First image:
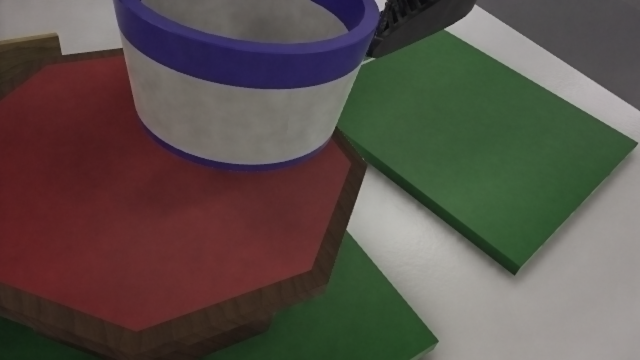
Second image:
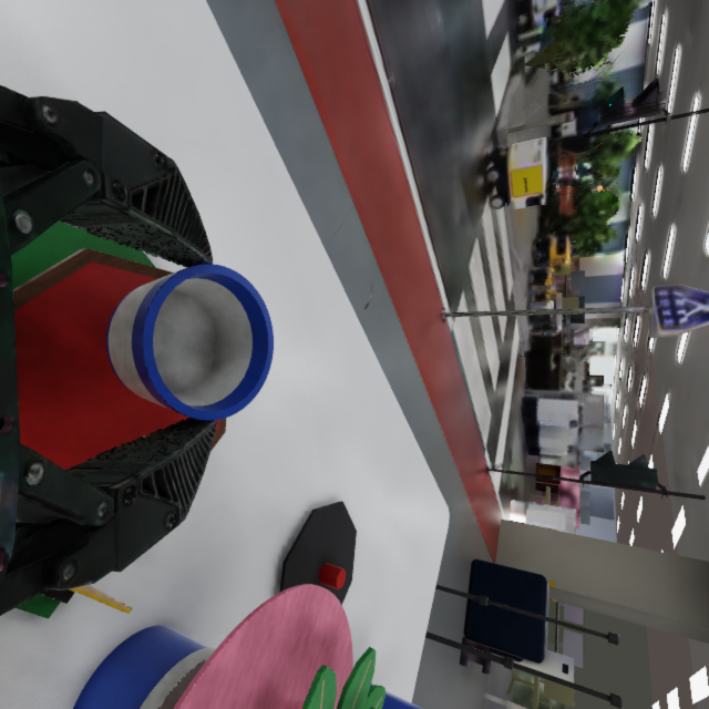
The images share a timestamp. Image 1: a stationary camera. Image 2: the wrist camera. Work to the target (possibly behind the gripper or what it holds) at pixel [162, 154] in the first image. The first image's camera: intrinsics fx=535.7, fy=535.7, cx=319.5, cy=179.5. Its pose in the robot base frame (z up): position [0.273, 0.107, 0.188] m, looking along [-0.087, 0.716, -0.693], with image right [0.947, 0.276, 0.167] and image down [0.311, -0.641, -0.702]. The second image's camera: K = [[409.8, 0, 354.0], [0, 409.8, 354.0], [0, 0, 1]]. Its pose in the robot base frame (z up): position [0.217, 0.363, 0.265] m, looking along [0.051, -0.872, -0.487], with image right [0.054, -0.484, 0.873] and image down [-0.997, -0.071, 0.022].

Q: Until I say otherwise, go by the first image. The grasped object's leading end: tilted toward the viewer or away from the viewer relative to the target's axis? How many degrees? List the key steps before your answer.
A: Leading end at (238, 109)
30 mm back along its center line: (247, 16)
If it were straight, that would be at (245, 19)
The difference has a component of 4.0 px away from the viewer
At about 1.9 px/mm, that's 4.0 / 1.9 = 2.1 mm
Its rear end leans asin(2.1 / 30) = 4° that way, so its leading end points toward the viewer
Answer: Toward, 4 degrees
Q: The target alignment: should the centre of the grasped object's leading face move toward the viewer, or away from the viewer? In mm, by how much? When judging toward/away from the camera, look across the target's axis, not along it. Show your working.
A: The first image: leading end at (238, 109), target at (162, 154)
The second image: leading end at (168, 342), target at (132, 390)
Let g be the gap along the axis, d the offset away from the first image's camera, and s the offset to the right in the first image
s ≈ 23.9 mm
In the first image it looks 13.0 mm out along the axis: 0.73 g + 0.68 d - 0.06 s = 13.0
In the second image it looks 12.0 mm out along the axis: 0.54 g - 0.72 d - 0.43 s = 12.0
Solving: g = 28.6 mm, d = -9.5 mm
Answer: Away, 9.5 mm
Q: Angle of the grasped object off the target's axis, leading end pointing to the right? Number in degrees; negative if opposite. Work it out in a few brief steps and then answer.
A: Leading end at (238, 109)
30 mm back along its center line: (247, 16)
If it were straight, that would be at (245, 19)
The difference has a component of 2.9 px to the right
At about 3.77 px/mm, that's 2.9 / 3.77 = 0.8 mm
Its rear end leans asin(0.8 / 30) = 2° that way, so its leading end points to the left
Answer: -2
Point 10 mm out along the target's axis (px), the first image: (161, 132)
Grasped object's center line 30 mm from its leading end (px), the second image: (207, 342)
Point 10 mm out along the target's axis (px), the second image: (143, 391)
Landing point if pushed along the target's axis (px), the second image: (133, 341)
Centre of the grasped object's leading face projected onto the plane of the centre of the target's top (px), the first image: (233, 175)
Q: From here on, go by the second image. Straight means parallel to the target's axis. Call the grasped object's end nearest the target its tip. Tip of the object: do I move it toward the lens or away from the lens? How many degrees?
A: Toward the lens, 4°
